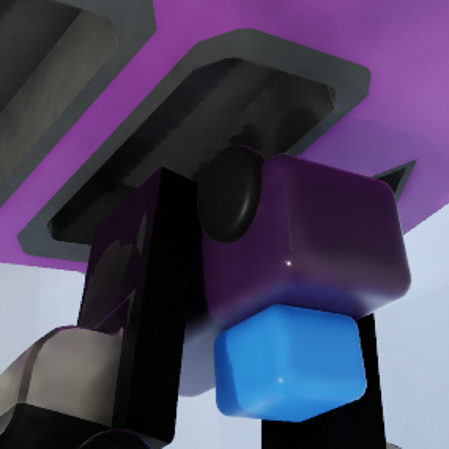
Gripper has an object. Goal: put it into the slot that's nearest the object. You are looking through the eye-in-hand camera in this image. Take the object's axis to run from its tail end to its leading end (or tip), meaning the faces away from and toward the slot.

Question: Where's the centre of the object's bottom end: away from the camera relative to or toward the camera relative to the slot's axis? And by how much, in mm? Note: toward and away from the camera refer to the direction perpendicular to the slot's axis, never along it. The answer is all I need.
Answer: 0.3 mm away
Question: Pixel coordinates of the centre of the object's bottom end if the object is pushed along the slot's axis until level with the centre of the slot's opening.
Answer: (218, 162)
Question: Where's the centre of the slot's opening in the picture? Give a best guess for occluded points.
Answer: (186, 168)
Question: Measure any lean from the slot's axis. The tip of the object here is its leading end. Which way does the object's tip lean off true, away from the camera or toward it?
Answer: Toward
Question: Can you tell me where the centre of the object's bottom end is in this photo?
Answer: (227, 211)
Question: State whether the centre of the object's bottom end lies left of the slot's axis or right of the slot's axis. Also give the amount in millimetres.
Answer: 5.7 mm right
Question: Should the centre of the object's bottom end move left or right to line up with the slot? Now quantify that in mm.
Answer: 5.7 mm left
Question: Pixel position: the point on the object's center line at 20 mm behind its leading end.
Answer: (235, 334)
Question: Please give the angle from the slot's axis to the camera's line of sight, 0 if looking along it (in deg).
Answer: 59
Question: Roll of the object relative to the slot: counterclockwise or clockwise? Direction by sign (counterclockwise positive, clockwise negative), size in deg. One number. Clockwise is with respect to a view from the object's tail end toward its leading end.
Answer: 1
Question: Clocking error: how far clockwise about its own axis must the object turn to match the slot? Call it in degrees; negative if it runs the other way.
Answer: 1
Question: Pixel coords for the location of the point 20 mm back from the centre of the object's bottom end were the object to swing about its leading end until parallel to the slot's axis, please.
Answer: (249, 329)
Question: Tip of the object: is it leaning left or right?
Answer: Right.
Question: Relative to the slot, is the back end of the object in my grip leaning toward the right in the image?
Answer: No
